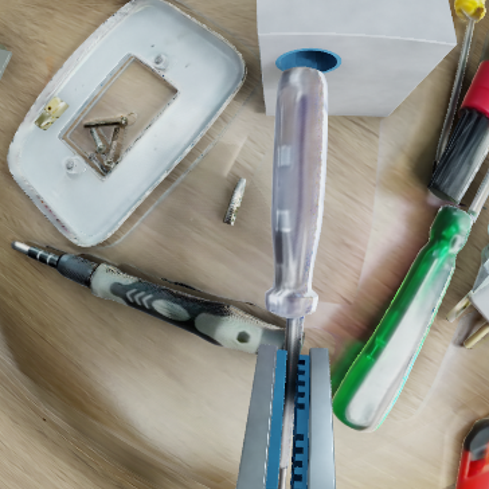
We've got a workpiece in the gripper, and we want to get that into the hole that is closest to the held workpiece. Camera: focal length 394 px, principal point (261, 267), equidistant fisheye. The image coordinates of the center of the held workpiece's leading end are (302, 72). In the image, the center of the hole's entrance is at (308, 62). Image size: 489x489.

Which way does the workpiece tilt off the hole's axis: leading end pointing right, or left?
right
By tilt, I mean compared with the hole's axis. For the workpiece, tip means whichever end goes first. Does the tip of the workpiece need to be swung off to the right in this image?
No.
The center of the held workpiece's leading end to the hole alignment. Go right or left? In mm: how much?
2.1 mm right
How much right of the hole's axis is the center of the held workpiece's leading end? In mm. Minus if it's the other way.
-2.1
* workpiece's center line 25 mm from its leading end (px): (300, 142)
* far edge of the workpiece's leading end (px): (303, 80)
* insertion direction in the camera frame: [-0.03, -1.00, -0.08]
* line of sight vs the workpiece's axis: 66.6 degrees
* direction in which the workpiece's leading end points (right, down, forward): [0.05, -0.99, -0.09]
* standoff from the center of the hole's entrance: 3.6 mm
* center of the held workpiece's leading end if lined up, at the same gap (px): (309, 72)
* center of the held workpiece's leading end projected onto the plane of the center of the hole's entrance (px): (302, 63)
